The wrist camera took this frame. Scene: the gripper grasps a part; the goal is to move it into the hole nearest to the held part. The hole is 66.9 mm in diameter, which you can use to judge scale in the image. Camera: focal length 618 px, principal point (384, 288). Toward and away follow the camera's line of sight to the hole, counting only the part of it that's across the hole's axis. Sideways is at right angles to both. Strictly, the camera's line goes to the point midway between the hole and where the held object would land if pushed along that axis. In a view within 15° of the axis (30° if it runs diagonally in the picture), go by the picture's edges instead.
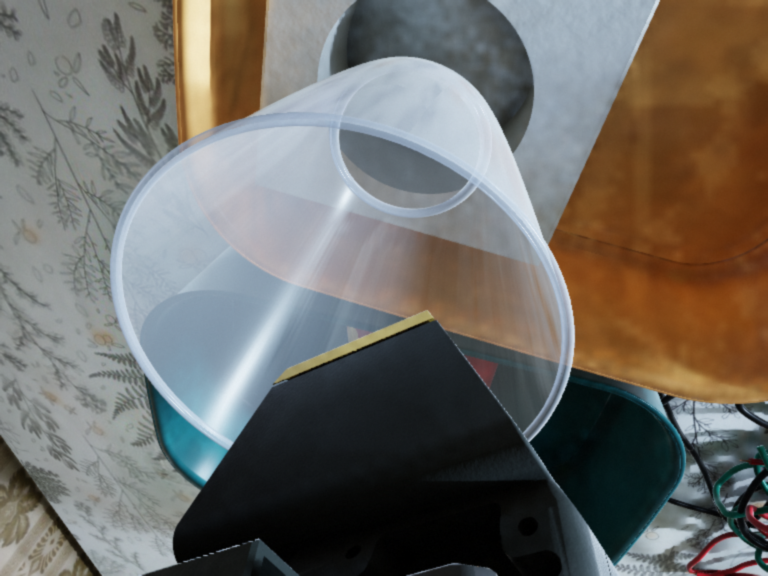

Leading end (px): (409, 142)
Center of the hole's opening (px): (422, 97)
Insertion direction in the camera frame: [0.21, -0.61, 0.76]
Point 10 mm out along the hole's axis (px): (416, 110)
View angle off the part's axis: 23 degrees
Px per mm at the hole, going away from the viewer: 3.1
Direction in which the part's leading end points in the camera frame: [0.18, -0.56, 0.81]
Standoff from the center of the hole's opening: 1.3 cm
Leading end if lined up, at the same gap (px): (414, 114)
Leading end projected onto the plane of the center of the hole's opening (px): (417, 124)
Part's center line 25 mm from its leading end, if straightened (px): (392, 182)

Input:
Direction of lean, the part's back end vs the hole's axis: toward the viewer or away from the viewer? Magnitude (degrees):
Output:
Toward, 4 degrees

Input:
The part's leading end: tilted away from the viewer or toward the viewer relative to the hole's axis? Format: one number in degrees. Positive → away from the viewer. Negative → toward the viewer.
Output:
4

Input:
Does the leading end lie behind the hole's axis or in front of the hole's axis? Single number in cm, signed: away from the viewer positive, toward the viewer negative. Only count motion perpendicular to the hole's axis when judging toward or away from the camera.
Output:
0.9

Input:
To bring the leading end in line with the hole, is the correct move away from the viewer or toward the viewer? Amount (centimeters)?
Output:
Toward, 0.9 cm

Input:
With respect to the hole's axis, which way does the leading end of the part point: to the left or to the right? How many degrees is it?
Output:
Left, 1 degree
